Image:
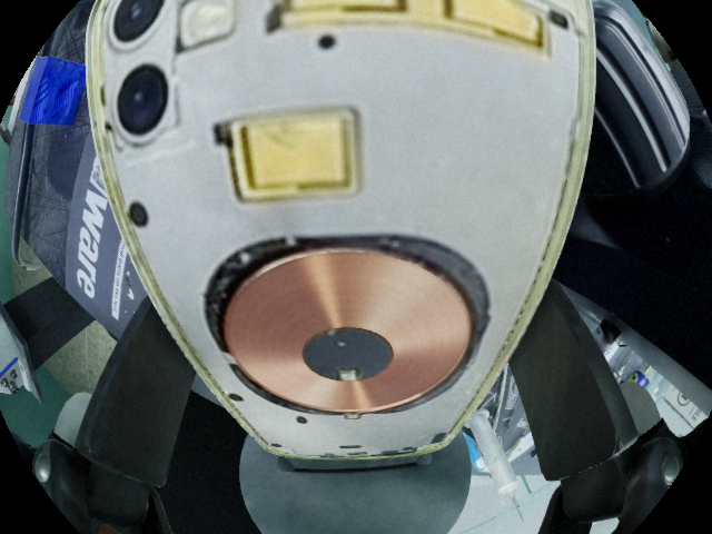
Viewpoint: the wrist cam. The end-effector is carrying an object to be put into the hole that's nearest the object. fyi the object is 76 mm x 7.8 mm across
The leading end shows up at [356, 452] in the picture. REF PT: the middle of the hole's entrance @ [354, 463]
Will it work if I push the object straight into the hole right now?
Not yet. Move the object 2 mm left. Then guide it straight in.
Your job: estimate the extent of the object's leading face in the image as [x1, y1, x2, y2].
[286, 440, 428, 460]
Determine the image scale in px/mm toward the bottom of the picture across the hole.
1.8
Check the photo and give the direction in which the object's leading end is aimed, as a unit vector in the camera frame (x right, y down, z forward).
[0.03, 0.83, 0.56]
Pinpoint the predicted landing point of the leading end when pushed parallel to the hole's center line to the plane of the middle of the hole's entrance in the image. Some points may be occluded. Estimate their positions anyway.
[357, 464]
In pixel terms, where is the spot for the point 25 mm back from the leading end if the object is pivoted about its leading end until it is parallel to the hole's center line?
[354, 433]
